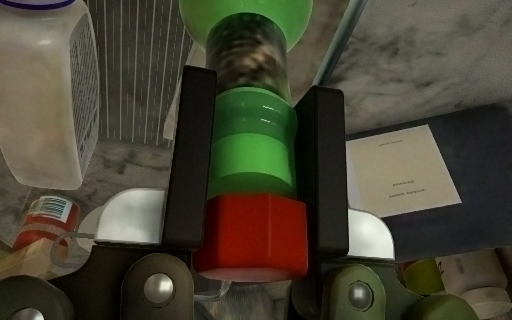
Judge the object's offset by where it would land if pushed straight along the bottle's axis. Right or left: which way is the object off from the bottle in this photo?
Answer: It's off to the right.
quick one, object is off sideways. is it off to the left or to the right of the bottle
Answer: to the right
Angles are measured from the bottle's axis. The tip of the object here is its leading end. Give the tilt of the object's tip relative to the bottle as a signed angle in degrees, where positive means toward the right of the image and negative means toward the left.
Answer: +1.5°
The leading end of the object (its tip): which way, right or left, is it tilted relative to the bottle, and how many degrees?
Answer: Right, 1.5°
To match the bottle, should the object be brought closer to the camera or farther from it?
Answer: Farther
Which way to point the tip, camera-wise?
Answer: Away from the camera.
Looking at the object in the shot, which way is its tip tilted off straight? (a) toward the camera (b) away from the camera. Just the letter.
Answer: a
